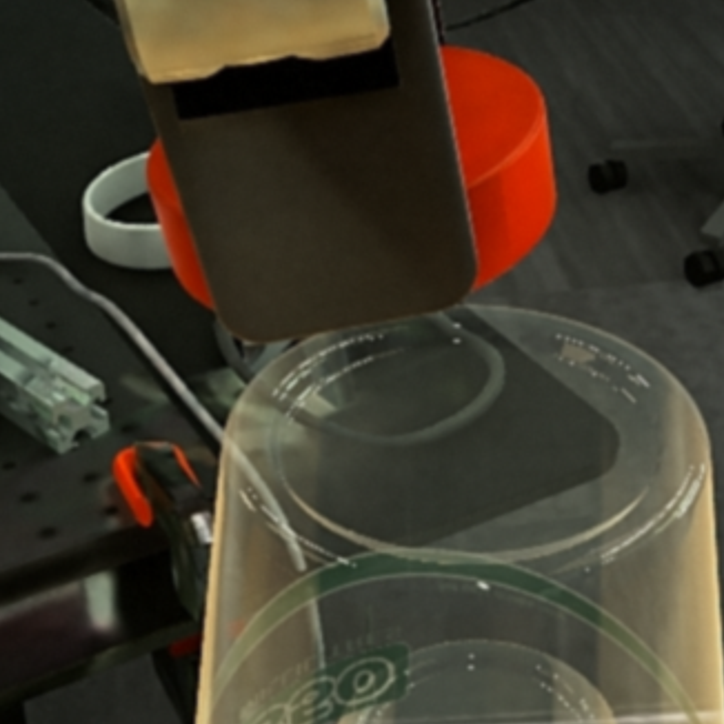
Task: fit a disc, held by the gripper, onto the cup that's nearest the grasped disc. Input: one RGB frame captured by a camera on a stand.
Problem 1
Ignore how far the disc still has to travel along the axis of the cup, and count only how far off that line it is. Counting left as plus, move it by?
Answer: -10 mm
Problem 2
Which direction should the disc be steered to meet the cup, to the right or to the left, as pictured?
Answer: It should be steered to the right.
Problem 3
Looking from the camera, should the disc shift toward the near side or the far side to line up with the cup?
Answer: Far side
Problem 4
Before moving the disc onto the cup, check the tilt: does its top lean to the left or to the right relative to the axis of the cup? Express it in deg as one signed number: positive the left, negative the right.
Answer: 9
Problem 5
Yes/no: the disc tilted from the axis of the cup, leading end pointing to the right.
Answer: yes
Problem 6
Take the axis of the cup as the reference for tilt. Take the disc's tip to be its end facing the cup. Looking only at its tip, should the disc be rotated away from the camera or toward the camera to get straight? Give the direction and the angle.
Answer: Toward the camera, 2°
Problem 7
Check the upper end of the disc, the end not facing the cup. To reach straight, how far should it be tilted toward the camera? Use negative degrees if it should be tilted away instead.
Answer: -2°
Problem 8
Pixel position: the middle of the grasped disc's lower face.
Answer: (365, 221)
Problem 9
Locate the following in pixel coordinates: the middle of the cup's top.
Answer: (468, 441)
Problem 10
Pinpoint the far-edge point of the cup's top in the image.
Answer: (462, 340)
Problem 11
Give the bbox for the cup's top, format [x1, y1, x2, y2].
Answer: [273, 340, 658, 568]
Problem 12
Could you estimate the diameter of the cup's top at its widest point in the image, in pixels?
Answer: 386
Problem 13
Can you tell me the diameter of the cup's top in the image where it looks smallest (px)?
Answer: 226
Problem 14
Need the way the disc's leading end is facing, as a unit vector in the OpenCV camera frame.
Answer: [0.12, 0.81, 0.57]
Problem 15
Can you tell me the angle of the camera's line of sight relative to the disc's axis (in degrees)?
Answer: 61
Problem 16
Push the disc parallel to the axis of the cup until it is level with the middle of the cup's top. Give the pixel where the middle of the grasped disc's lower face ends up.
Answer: (372, 449)
